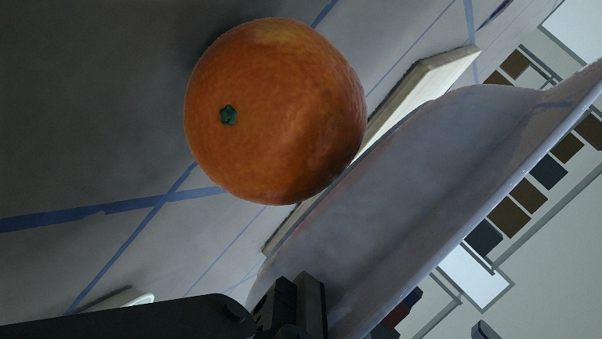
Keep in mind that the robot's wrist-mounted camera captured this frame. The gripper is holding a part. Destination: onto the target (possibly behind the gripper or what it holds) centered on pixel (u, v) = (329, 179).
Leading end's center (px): (346, 190)
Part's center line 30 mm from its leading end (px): (398, 242)
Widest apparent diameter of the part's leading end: 251 px
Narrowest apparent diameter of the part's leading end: 27 px
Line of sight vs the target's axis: 82 degrees
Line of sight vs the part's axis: 84 degrees
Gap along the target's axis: 8.1 mm
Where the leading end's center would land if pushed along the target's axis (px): (333, 177)
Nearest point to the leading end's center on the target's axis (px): (343, 193)

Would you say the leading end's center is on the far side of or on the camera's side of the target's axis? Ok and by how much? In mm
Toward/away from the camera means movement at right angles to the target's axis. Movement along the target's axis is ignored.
Can't tell exactly from this view: somewhere between 0.0 mm and 13.0 mm to the far side. A closer look or another angle would help.

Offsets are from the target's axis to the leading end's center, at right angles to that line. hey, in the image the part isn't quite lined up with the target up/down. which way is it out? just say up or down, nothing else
up

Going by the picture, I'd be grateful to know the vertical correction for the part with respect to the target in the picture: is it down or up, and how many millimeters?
Down, 1.8 mm
